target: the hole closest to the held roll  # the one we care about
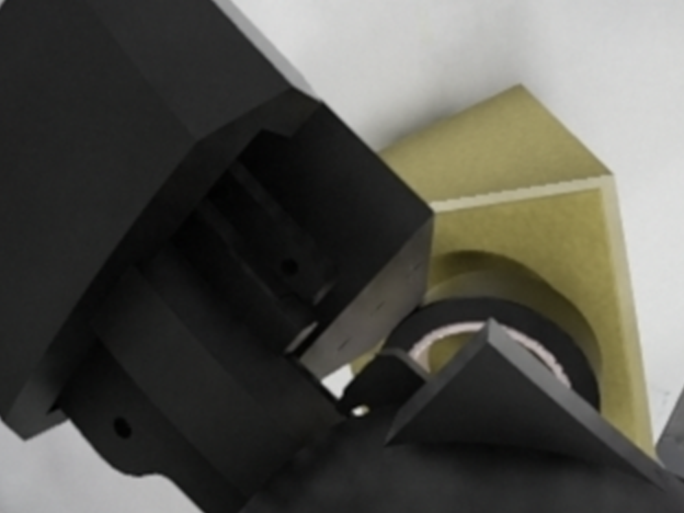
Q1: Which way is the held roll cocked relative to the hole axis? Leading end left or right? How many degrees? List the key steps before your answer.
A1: Leading end at x=498, y=367
10 mm back along its center line: x=491, y=385
If it were straight, that would be at x=487, y=383
The difference has a component of 4.2 px right
At about 3.93 px/mm, that's 4.2 / 3.93 = 1.1 mm
Its tail end leans asin(1.1 / 10) = 6° that way, so its leading end points left
Answer: left, 6°

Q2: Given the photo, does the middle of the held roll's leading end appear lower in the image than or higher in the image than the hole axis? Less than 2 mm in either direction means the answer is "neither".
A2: lower

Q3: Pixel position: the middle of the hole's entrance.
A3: x=478, y=350

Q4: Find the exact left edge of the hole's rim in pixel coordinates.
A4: x=385, y=339

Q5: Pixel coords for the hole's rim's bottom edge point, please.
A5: x=481, y=439

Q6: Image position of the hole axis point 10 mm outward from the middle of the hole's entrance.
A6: x=465, y=365

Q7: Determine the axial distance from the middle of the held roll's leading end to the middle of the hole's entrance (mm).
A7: 3.8 mm

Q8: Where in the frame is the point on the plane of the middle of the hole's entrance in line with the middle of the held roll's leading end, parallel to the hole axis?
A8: x=502, y=362
